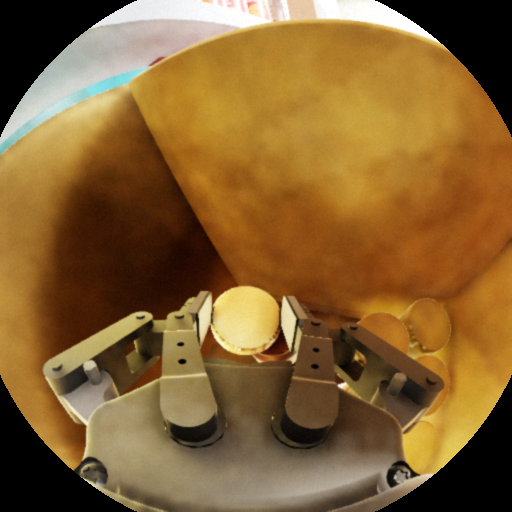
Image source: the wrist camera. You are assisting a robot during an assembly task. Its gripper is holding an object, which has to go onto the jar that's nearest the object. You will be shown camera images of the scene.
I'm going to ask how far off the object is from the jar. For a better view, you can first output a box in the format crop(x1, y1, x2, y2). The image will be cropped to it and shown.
crop(160, 250, 310, 400)
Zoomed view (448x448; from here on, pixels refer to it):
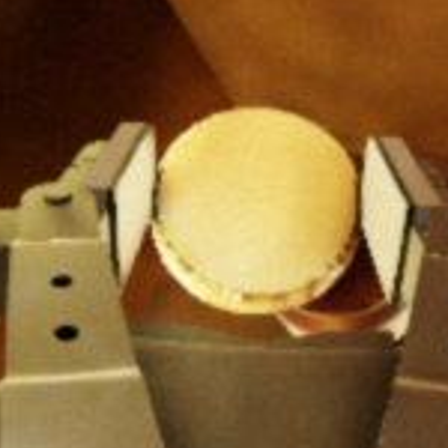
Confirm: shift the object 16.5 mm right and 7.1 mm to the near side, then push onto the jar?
No. Swing the object's tail end 13° left and 5° to the far side, pivoting on its bottom. Then make that move, and push it straight on.
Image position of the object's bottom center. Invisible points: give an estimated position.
[256, 213]
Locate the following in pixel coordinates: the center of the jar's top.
[332, 225]
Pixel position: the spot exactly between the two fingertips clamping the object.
[259, 178]
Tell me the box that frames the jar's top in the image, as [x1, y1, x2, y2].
[249, 151, 418, 307]
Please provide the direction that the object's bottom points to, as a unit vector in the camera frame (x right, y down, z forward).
[-0.08, 0.65, 0.76]
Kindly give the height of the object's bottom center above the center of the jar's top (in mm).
8.4 mm
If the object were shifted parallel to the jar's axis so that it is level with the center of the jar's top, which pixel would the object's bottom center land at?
[262, 225]
